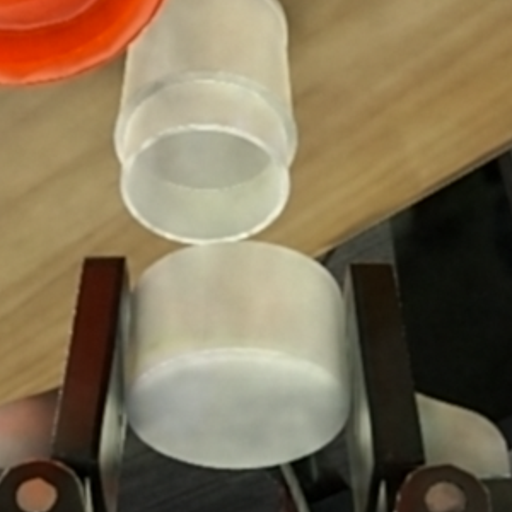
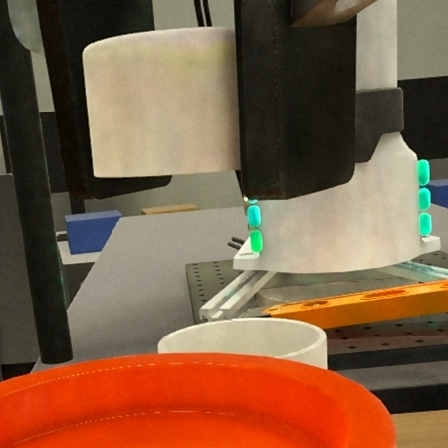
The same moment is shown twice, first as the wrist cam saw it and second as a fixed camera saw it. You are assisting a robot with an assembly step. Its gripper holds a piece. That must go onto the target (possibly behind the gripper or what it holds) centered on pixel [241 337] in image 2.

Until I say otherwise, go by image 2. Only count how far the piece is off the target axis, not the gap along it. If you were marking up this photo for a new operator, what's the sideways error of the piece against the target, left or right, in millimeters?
Left, 6.3 mm
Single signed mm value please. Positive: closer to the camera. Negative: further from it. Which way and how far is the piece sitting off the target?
-1.0
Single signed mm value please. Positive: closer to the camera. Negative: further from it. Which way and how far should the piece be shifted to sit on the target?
1.0
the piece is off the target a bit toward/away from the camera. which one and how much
away, 1.0 mm
